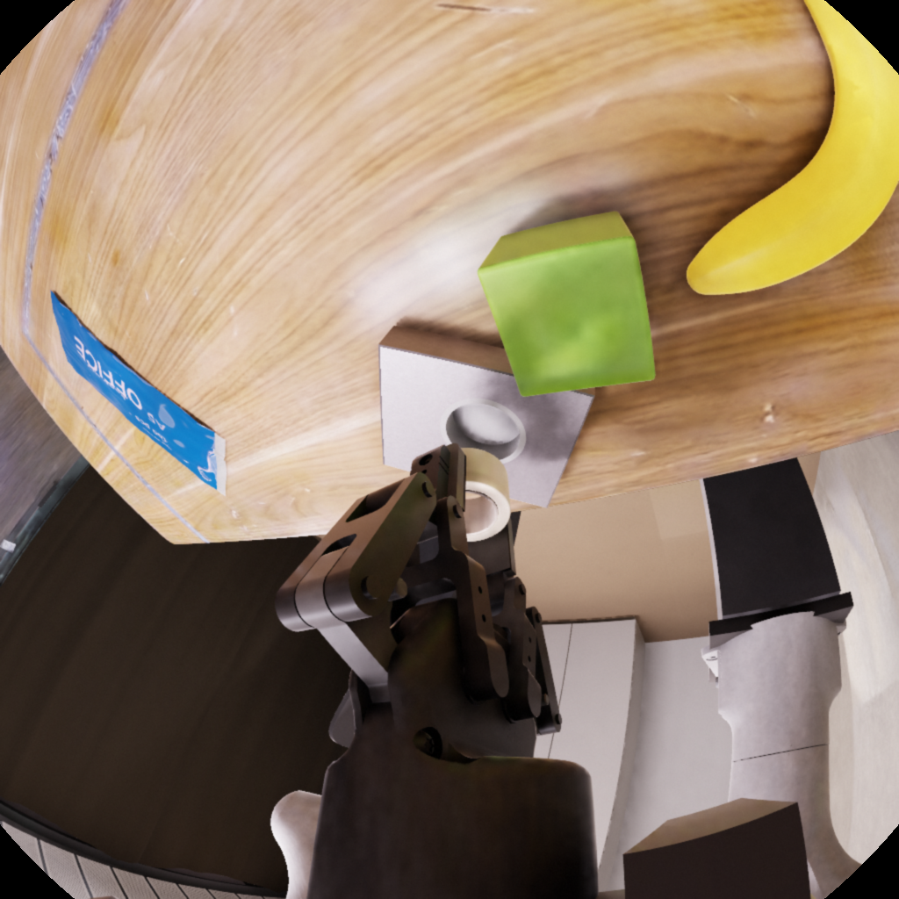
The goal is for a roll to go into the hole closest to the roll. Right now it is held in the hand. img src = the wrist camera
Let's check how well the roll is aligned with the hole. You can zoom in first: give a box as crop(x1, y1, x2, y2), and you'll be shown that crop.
crop(390, 360, 560, 530)
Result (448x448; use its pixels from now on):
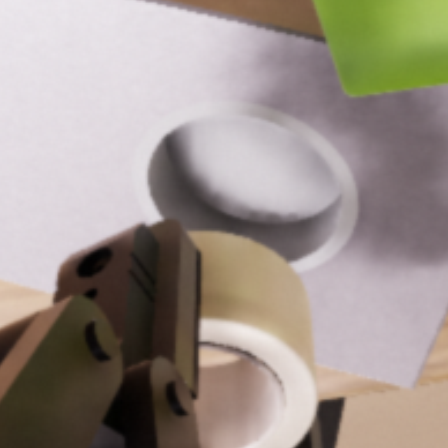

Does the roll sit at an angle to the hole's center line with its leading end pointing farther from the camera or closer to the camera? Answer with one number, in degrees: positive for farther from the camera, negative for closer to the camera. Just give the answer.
10

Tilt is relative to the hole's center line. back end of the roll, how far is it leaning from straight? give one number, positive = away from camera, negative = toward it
-10°

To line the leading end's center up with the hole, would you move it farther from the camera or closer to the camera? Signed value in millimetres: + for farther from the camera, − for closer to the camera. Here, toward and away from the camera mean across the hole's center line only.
-1

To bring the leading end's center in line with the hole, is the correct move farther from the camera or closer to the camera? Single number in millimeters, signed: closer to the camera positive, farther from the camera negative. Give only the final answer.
1

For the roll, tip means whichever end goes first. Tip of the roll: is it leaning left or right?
Left.
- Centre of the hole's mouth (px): [243, 194]
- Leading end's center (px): [202, 314]
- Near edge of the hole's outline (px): [267, 120]
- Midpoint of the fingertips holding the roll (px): [201, 361]
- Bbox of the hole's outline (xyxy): [147, 114, 341, 265]
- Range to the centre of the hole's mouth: 21.8 cm
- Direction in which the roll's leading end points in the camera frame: [0.05, -0.61, 0.79]
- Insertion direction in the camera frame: [0.27, -0.68, 0.68]

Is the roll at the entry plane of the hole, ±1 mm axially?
No
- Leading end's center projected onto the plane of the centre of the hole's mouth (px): [241, 196]
